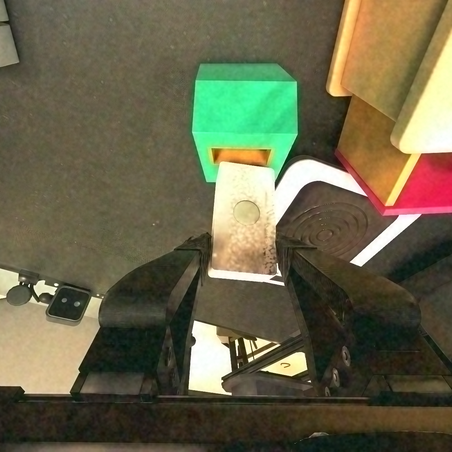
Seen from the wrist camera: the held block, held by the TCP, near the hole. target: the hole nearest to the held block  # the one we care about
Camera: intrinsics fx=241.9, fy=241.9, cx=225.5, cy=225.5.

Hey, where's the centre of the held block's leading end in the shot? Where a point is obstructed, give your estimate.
[244, 174]

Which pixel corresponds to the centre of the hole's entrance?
[240, 157]

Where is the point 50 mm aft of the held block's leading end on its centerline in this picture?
[241, 242]

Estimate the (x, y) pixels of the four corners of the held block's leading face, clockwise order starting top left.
[220, 160], [274, 168], [264, 185], [216, 179]

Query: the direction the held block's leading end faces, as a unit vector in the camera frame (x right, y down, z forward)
[0.06, -0.92, 0.39]

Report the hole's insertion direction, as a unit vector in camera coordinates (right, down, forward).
[0.04, -0.98, 0.18]

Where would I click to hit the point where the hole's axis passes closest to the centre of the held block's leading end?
[240, 168]

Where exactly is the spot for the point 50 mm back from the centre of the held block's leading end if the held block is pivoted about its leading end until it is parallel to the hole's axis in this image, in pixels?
[242, 246]

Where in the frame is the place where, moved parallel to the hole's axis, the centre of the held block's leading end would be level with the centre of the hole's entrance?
[244, 163]

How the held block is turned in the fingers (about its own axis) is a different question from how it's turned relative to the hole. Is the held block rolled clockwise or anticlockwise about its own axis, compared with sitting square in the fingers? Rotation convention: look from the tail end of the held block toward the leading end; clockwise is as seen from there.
Clockwise

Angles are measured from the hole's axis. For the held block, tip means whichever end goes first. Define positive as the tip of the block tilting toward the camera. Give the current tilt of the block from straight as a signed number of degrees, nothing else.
-12

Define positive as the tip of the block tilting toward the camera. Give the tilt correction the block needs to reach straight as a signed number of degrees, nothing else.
12

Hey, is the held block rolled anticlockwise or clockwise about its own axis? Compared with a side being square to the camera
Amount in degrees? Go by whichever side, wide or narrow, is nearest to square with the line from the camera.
Clockwise, 11 degrees

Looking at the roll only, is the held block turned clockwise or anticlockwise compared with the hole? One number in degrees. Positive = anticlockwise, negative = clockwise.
-10

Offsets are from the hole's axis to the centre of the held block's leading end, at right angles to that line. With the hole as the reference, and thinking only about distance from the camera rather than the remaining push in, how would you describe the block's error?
Further from the camera than the target

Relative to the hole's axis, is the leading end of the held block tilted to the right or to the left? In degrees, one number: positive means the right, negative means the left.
1
